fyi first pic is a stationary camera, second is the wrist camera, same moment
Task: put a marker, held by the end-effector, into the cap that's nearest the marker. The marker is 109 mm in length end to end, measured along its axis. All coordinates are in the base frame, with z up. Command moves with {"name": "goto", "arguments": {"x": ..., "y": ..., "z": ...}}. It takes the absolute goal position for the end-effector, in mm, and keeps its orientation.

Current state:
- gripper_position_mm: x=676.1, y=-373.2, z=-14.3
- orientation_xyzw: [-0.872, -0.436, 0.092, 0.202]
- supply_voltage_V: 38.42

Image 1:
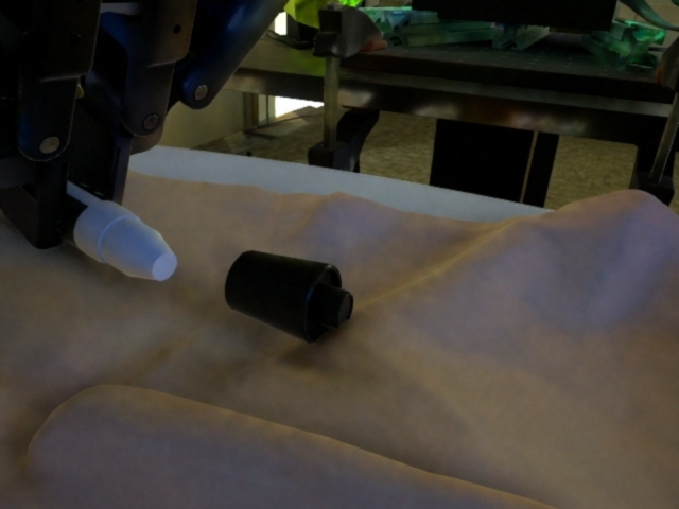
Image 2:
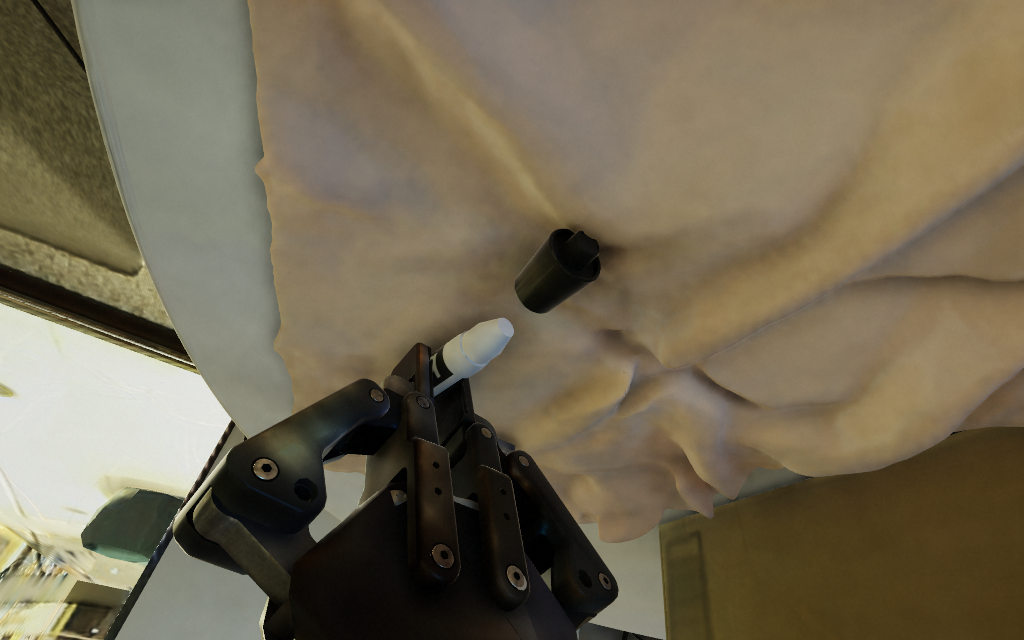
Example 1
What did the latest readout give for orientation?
[-0.872, -0.436, 0.092, 0.202]
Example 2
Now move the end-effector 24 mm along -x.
{"name": "goto", "arguments": {"x": 652.1, "y": -373.2, "z": -14.3}}
